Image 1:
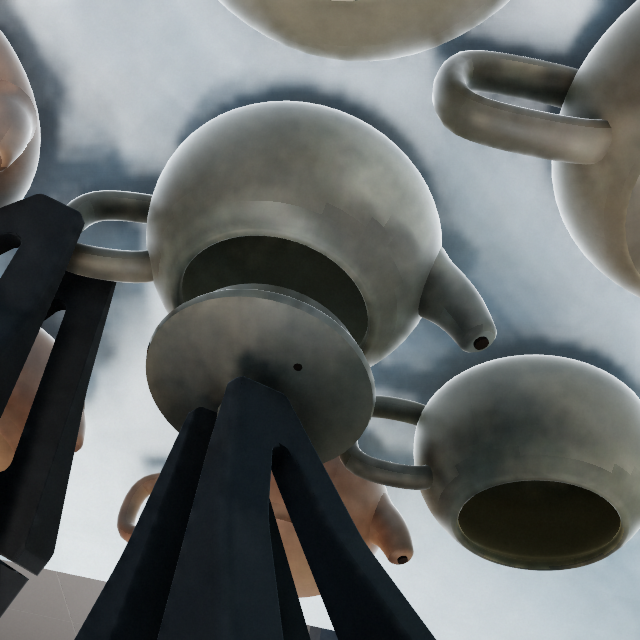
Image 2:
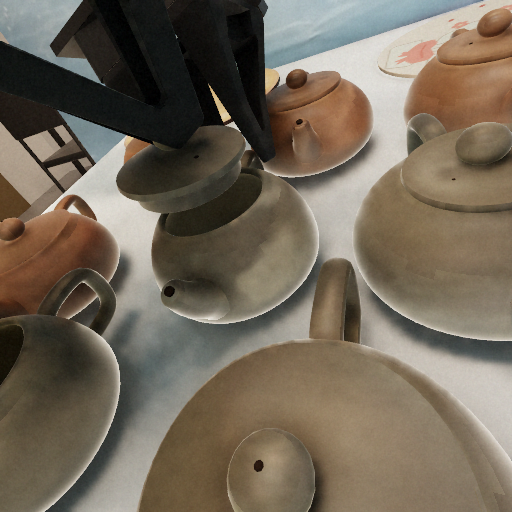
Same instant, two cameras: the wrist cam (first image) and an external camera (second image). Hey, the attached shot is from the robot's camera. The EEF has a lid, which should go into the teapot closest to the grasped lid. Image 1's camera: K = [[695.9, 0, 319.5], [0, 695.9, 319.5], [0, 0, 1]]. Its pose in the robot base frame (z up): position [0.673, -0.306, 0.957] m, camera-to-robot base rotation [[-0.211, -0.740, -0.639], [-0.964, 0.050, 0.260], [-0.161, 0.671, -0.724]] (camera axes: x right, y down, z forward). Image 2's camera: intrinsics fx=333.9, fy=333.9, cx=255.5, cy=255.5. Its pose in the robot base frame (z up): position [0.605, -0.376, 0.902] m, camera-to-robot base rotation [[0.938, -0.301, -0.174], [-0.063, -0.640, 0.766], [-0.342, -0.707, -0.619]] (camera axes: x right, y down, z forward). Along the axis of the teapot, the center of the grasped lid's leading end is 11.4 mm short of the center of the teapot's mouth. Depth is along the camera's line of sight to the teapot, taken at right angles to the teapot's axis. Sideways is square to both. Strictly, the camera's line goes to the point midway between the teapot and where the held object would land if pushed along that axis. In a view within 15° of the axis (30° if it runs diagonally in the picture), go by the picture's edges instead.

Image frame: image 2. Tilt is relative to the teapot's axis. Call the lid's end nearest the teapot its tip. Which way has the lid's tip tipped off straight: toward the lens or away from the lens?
Away from the lens, by 4°.

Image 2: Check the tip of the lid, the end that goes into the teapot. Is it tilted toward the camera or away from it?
Away from it

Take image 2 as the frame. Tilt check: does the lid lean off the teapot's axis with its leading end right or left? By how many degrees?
Left, 5°

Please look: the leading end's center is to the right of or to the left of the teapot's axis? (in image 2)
Left

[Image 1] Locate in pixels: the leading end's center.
(267,360)

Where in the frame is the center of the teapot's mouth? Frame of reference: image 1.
(272,313)

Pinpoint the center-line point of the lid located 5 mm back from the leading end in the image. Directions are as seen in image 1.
(263,374)

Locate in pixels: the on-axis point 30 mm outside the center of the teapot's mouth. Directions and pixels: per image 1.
(242,409)

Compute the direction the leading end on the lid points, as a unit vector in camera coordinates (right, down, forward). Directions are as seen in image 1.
[0.15, -0.59, 0.79]

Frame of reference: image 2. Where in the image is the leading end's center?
(189,180)

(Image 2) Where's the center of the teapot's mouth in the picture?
(211,199)

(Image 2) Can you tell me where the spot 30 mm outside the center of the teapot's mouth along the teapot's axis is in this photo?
(176,133)

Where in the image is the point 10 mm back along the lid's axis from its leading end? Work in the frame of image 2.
(180,158)

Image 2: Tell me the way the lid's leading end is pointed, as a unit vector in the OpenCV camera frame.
[0.24, 0.71, 0.66]

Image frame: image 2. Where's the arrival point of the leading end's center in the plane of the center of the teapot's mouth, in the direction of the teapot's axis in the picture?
(202,203)

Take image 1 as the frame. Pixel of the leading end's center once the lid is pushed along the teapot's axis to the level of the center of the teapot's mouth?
(277,326)
